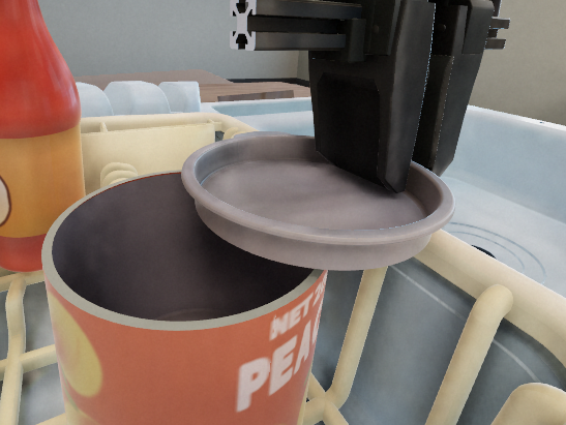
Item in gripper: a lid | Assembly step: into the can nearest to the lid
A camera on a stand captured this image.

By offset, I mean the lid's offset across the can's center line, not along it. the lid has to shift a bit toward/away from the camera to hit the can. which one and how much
toward, 10.7 mm
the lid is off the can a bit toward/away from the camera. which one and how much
away, 10.7 mm
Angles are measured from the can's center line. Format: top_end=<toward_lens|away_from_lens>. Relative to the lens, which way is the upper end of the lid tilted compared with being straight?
top_end=away_from_lens
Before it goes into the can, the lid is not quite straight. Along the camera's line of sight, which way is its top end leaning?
Away from the camera
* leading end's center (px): [308, 199]
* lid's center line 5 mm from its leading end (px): [310, 181]
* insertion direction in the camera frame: [-0.06, 0.95, 0.29]
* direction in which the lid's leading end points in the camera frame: [-0.06, 0.96, 0.27]
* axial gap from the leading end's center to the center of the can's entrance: 2.4 mm
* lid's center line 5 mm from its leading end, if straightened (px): [310, 182]
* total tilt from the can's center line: 2°
